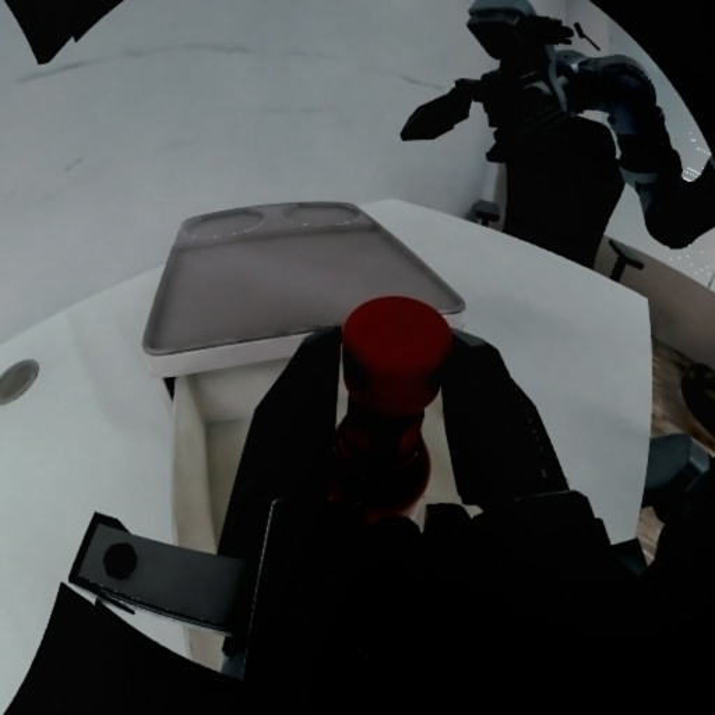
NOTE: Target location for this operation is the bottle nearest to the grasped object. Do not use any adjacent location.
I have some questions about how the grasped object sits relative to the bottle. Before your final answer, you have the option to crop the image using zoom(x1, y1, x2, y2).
zoom(300, 300, 480, 480)
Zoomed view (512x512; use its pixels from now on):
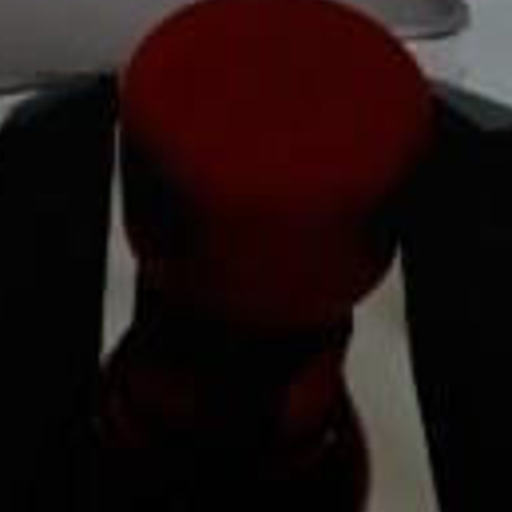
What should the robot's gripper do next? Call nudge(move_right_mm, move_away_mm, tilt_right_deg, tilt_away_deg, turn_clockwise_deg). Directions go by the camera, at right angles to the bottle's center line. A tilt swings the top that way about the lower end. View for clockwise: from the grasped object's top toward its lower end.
nudge(-0.6, -6.1, 1, 11, 0)
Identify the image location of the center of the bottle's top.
(244, 286)
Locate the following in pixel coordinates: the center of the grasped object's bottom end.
(262, 211)
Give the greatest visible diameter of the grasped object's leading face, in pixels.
279
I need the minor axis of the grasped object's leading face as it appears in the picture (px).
220
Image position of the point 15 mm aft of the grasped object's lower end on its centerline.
(275, 117)
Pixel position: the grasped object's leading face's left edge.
(125, 190)
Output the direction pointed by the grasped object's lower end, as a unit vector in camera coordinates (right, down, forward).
[-0.01, 0.65, 0.76]
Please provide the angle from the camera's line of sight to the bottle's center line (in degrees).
44.1
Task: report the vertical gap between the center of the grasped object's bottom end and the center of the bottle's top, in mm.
5.7
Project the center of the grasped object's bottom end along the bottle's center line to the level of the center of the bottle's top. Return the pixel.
(256, 249)
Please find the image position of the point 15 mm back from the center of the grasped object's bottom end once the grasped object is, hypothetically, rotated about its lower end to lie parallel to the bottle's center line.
(281, 99)
